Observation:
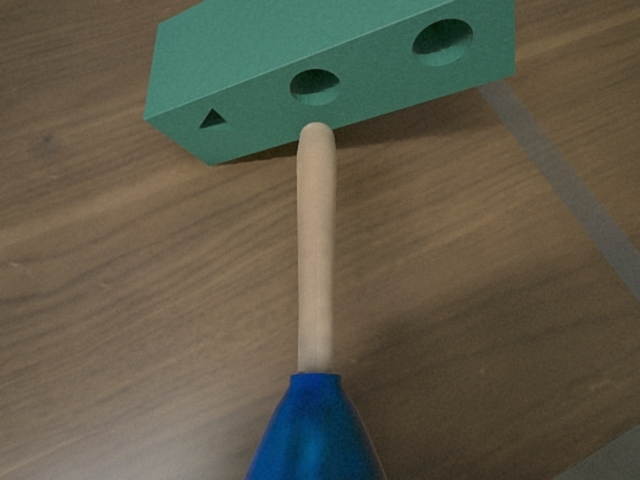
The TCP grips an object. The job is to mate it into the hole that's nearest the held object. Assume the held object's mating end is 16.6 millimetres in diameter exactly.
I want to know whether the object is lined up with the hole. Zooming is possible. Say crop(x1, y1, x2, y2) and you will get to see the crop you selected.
crop(210, 10, 490, 290)
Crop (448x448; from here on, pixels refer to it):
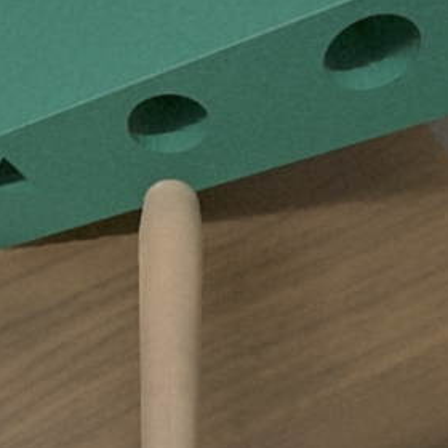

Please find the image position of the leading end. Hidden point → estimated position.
(171, 191)

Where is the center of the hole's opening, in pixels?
(168, 125)

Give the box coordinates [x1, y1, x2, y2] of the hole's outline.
[127, 94, 210, 152]

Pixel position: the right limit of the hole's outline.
(210, 124)

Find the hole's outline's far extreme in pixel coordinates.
(169, 153)

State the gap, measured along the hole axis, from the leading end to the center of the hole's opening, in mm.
18.7 mm

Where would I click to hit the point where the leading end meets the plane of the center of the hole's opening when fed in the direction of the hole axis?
(169, 135)

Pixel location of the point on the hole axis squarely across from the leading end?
(170, 182)

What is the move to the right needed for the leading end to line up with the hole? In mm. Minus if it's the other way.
-0.2

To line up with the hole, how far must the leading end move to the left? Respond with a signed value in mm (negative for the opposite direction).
+0.2

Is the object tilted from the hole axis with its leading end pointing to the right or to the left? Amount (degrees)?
Right, 1°

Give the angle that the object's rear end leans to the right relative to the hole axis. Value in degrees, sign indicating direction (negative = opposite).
-1

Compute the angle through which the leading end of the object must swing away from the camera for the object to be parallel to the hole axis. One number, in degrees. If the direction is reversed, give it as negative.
-3

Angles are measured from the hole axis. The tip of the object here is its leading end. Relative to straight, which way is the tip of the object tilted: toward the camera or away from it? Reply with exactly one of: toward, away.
away

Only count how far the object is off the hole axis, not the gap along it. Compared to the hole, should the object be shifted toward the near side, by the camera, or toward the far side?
Toward the near side, 3.9 mm.

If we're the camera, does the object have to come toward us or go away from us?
toward us
